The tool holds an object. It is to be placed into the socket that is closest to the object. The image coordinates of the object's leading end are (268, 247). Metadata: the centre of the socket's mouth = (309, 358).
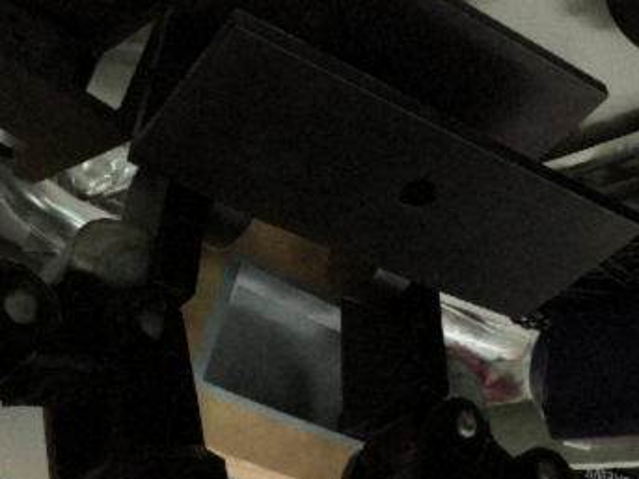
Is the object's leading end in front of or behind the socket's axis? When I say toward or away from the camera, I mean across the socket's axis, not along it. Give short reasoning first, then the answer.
Leading end at (268, 247), socket at (309, 358)
Gap along the axis ≈ 9.0 mm
Pushed straight in, it lands at (242, 253)
Its miss has a component of 50.2 px toward the viewer
Scale that way ≈ 4.09 px/mm
Offset = 50.2 / 4.09 = 12.3 mm
So: in front
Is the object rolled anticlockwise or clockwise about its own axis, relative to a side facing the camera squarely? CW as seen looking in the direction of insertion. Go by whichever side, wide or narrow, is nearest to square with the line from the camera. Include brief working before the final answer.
Across its leading end, its midline runs from (172, 206) to (356, 282)
Square to the camera, that would run from (198, 166) to (339, 327)
So it's rolled about 35° anticlockwise
So: anticlockwise
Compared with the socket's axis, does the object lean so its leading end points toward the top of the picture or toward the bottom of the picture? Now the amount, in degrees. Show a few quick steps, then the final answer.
Leading end at (268, 247)
50 mm back along its center line: (439, 93)
If it were straight, that would be at (465, 190)
The difference has a component of 103.4 px toward the top of the picture
At about 6.57 px/mm, that's 103.4 / 6.57 = 15.7 mm
Its tail end leans asin(15.7 / 50) = 18° that way, so its leading end points toward the bottom of the picture
So: 18° down
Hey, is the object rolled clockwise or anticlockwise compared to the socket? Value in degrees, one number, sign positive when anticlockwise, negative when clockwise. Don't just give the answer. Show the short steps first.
Across its leading end, its midline runs from (172, 206) to (356, 282)
Matched to the socket, that would run from (172, 204) to (356, 284)
So it's rolled about 1° anticlockwise
So: +1
